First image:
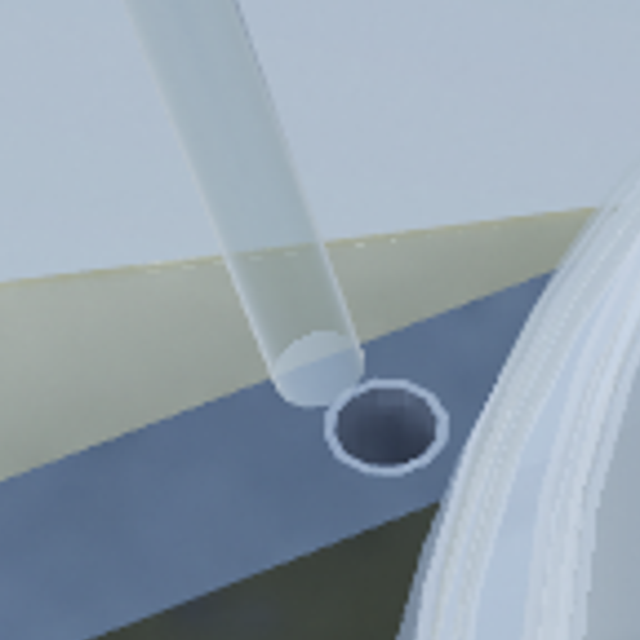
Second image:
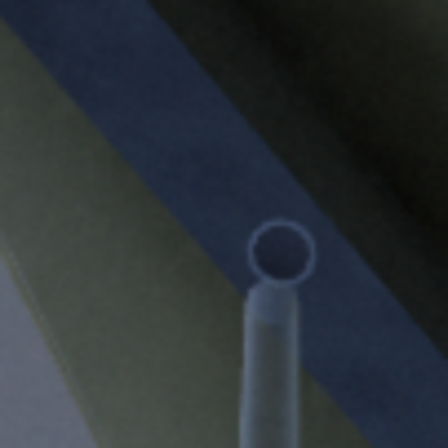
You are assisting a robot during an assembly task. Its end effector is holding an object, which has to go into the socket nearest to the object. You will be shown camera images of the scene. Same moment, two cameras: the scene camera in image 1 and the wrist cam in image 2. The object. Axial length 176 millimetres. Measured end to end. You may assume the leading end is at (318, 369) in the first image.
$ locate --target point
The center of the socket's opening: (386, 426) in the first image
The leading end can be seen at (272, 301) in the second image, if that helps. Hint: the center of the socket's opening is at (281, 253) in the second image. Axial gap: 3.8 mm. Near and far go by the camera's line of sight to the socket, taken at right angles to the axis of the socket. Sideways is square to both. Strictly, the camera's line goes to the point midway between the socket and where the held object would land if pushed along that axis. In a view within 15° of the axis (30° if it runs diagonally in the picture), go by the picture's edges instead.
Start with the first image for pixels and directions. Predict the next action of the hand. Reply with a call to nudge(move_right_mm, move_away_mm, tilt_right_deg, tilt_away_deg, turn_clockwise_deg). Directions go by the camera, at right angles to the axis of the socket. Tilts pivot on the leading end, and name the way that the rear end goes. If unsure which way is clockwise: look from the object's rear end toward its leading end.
nudge(4.3, -1.8, 11, 5, 0)
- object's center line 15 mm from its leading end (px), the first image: (266, 231)
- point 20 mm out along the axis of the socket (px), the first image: (385, 218)
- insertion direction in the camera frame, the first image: [0.04, 0.61, 0.79]
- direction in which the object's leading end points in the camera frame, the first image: [0.23, 0.53, 0.82]
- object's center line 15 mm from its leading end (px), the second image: (271, 368)
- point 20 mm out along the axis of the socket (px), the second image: (256, 311)
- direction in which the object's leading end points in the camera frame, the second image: [0.00, -0.62, 0.78]
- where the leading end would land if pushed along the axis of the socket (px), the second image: (276, 291)
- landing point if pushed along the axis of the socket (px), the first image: (319, 406)
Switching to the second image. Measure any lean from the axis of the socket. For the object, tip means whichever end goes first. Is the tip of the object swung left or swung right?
It's swung left.
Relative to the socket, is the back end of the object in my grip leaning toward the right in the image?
Yes
